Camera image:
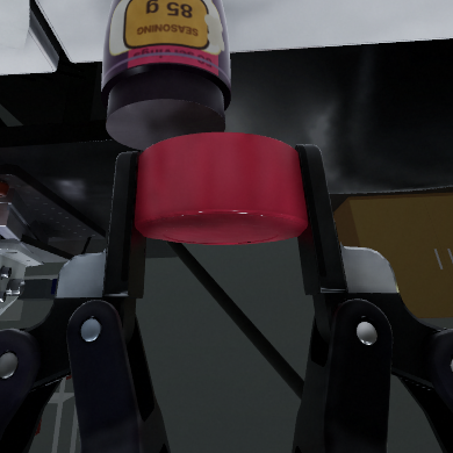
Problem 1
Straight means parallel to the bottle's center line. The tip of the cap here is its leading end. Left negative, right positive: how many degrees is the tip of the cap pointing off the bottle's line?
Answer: 2°
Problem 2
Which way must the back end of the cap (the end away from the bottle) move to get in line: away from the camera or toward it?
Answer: Toward it
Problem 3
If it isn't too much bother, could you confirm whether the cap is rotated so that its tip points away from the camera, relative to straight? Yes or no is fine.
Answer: No
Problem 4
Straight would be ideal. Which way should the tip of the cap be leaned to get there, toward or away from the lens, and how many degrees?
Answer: Away from the lens, 2°
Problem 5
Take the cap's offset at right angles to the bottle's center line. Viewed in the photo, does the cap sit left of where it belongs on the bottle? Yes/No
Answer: No
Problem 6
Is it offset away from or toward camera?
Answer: Toward
